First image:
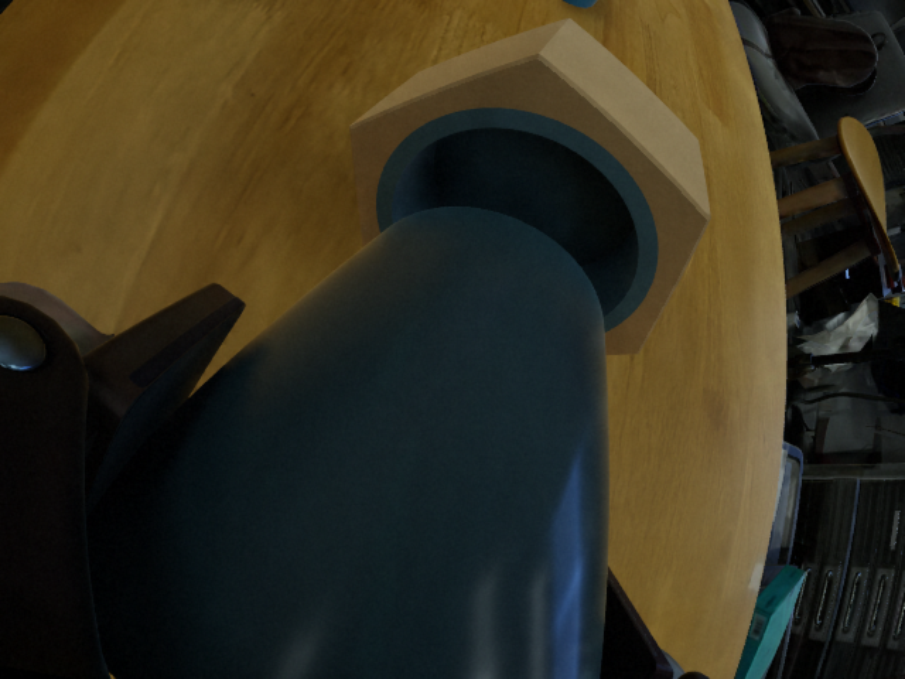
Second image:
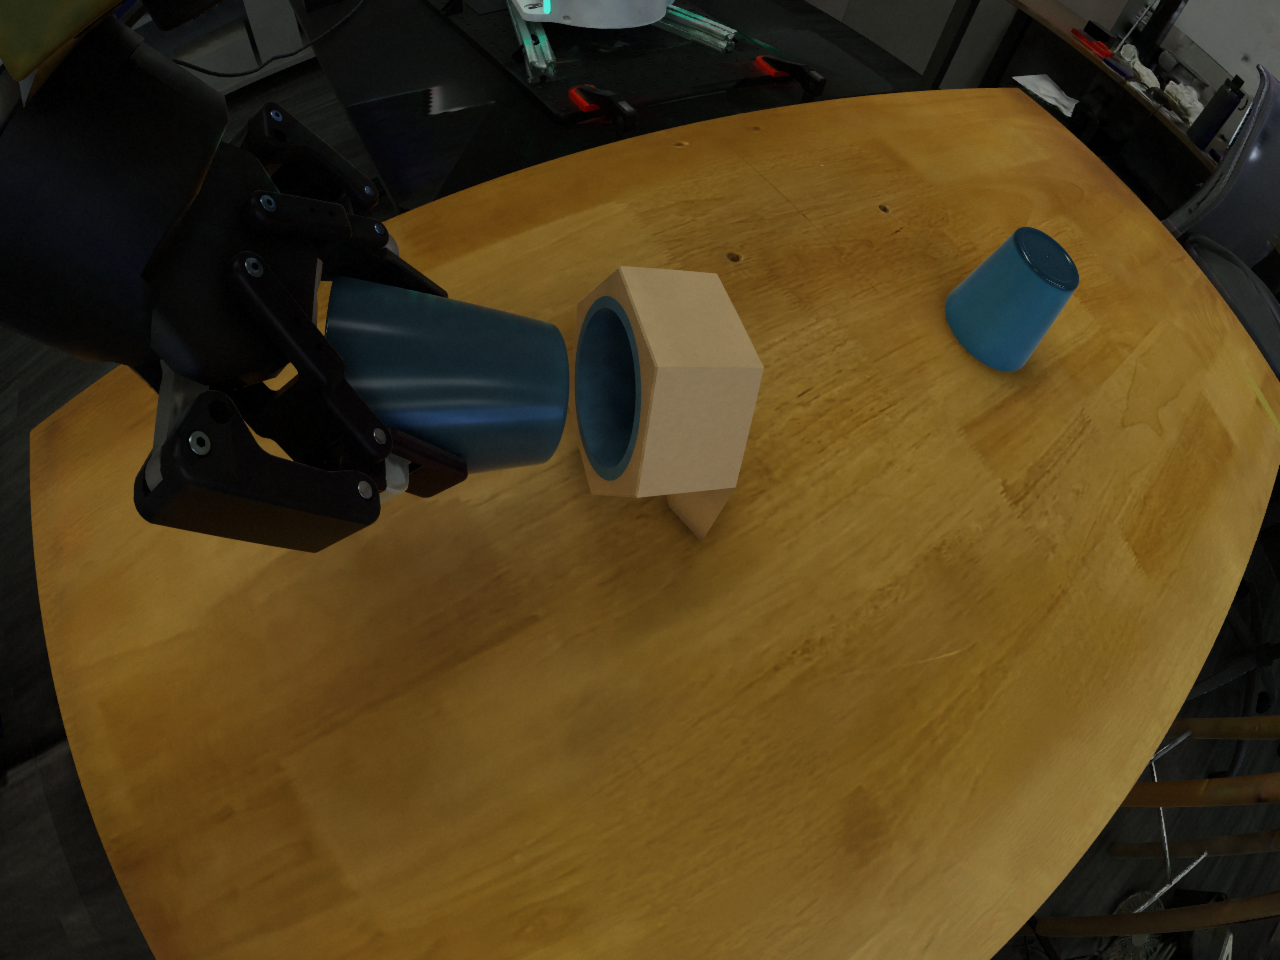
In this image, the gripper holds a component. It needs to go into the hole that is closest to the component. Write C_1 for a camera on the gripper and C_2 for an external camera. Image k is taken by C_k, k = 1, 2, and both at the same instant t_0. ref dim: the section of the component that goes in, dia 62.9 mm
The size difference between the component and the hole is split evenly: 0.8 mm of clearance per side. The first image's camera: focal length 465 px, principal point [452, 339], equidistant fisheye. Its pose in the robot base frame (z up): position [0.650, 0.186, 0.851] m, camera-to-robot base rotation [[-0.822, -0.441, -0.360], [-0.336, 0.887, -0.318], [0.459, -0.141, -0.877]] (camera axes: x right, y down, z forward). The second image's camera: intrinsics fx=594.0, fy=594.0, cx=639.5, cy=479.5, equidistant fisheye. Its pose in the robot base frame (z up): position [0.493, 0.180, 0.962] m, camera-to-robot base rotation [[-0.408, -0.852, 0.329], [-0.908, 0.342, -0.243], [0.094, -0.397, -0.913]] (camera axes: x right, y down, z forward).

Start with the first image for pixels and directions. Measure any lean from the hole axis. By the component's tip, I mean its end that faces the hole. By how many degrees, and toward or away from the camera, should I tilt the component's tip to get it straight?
6 degrees, toward the camera.
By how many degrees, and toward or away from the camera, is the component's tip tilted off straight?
6 degrees, away from the camera.
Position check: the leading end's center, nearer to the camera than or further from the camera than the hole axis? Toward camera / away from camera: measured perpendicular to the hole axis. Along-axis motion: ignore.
further
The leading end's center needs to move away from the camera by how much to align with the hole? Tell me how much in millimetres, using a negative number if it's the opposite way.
-1
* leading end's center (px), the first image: [478, 314]
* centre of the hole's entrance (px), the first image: [508, 246]
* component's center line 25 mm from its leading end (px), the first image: [439, 401]
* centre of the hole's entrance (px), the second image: [603, 388]
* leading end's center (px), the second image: [546, 393]
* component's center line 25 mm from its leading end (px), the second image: [483, 390]
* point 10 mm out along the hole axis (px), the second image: [579, 389]
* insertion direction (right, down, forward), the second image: [0.91, -0.08, 0.40]
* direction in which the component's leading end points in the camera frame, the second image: [0.89, 0.00, 0.46]
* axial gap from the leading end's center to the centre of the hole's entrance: 23 mm
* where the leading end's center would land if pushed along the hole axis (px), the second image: [602, 391]
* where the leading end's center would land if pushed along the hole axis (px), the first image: [507, 250]
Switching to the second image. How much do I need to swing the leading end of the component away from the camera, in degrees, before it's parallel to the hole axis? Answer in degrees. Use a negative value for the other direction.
-3
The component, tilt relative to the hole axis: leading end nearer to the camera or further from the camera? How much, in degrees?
3° further
